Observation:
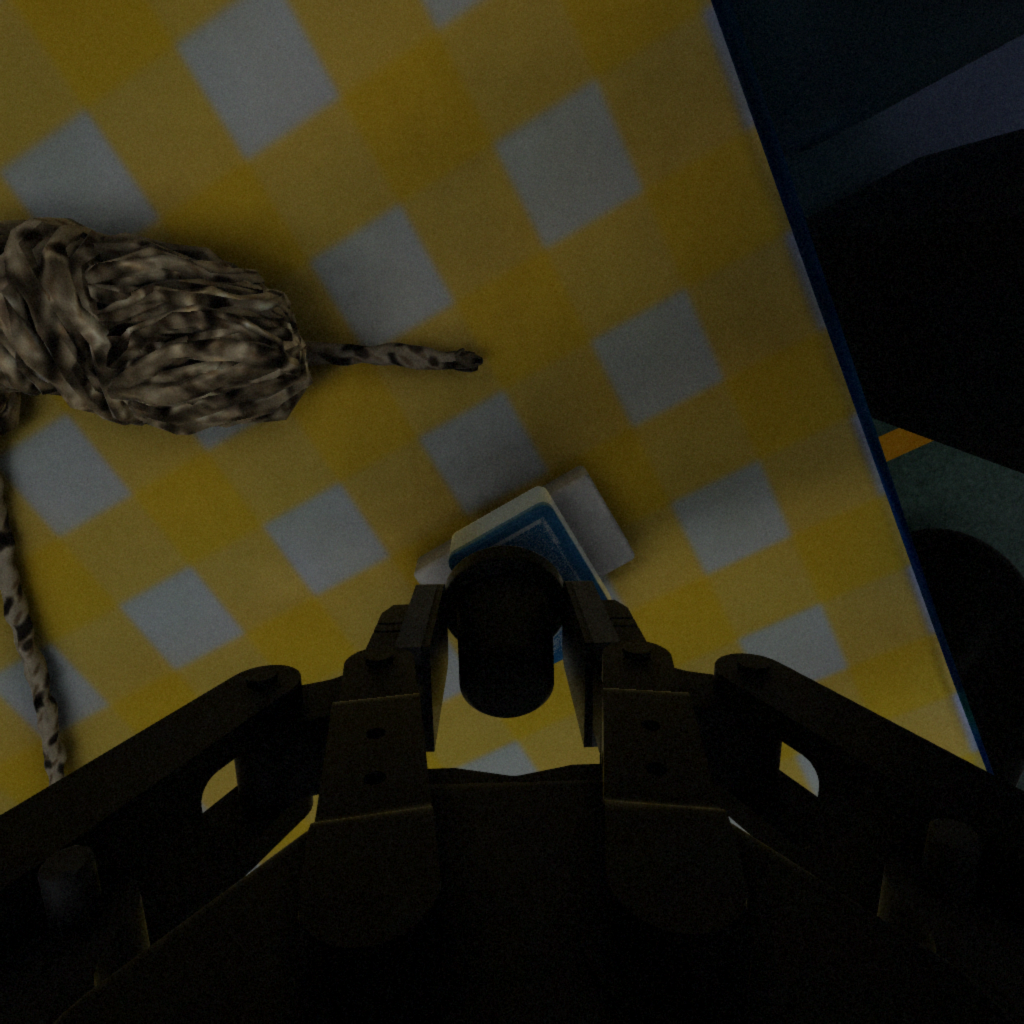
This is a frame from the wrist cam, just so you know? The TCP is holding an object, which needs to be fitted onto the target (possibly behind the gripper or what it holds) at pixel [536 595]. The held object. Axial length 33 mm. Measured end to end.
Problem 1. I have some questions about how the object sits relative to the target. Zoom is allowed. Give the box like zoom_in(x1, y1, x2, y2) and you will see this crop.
zoom_in(270, 370, 660, 760)
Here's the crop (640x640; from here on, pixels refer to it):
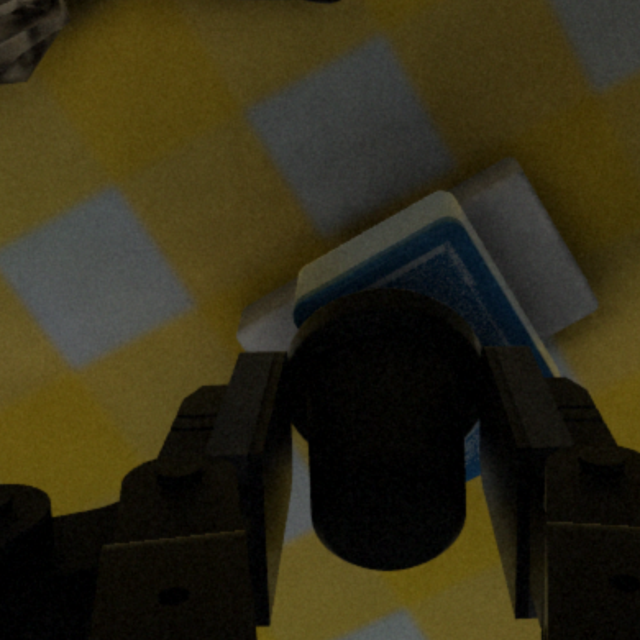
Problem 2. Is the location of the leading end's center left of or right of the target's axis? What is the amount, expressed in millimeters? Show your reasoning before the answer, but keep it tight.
Leading end at (384,367), target at (437,369)
Gap along the axis ≈ 4.5 mm
Pushed straight on, it lands at (384,354)
Its miss has a component of 51.4 px left
Scale that way ≈ 6.19 px/mm
Offset = 51.4 / 6.19 = 8.3 mm
So: left, 8.3 mm
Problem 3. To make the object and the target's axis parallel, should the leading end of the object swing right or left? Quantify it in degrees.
left, 1 degree
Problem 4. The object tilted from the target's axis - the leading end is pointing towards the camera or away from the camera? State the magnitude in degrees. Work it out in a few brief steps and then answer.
If it were straight, the object would be seen about 27° from end-on
It's seen about 37° from end-on
Its back end leans 37 - 27 = 10° away from the camera, so its leading end points towards the camera
So: towards, 10 degrees
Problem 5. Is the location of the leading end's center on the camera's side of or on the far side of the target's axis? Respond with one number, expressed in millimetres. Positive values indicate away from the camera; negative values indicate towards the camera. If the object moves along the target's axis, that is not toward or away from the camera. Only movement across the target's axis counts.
-3.8
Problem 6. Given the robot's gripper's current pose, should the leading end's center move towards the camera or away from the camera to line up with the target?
away
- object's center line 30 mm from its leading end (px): (389,506)
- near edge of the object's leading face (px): (374,284)
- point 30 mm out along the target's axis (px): (453,473)
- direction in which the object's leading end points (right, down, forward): [-0.03, -0.50, 0.86]
